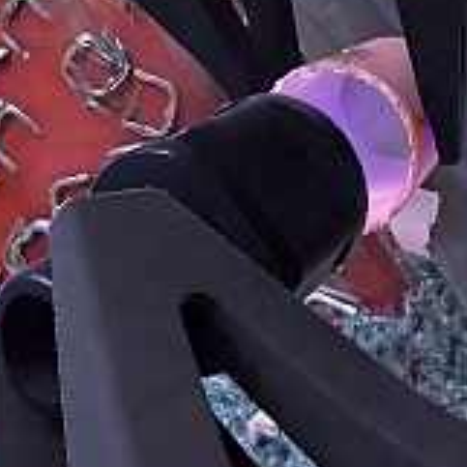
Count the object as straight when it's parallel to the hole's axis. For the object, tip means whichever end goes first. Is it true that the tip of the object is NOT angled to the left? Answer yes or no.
yes

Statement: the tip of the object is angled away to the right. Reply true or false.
true

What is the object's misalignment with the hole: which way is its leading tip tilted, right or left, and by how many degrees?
Right, 8.4 degrees

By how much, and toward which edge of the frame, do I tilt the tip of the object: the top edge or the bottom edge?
5.0° toward the bottom edge

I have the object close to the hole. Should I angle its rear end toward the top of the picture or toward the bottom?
Top

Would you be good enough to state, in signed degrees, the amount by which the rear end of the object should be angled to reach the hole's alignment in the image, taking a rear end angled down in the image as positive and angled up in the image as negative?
-5.0°
